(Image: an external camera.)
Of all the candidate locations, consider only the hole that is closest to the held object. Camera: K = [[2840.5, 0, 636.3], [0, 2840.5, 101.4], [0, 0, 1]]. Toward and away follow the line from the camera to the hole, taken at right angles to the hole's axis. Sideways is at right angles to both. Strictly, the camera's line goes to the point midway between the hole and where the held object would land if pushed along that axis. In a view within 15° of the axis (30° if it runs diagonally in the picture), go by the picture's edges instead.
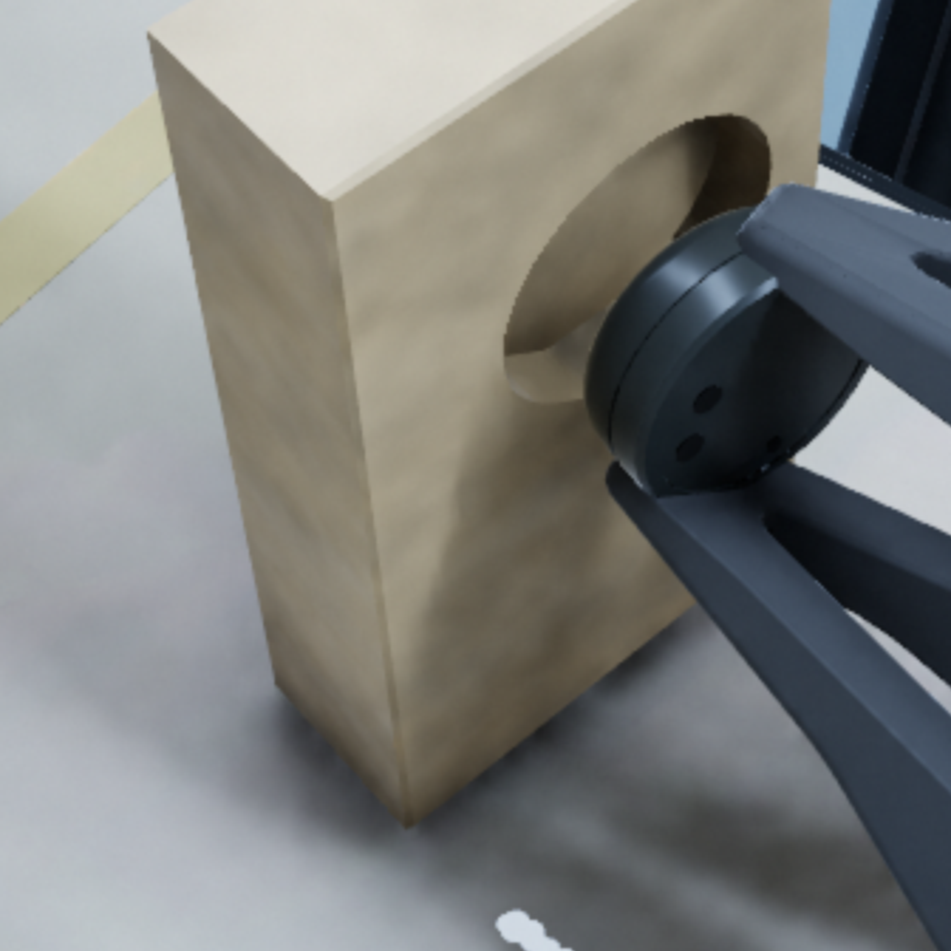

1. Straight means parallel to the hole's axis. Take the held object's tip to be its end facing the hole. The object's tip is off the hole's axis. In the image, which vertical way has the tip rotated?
Up

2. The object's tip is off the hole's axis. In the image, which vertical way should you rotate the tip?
Down

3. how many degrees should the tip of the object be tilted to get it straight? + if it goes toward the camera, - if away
+5°
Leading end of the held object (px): (685, 304)
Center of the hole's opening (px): (640, 263)
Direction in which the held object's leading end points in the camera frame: [-0.59, -0.58, 0.56]
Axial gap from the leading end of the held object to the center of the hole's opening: 6.3 mm
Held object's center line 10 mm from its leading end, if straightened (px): (756, 369)
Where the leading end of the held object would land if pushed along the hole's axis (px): (641, 265)
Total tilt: 6°
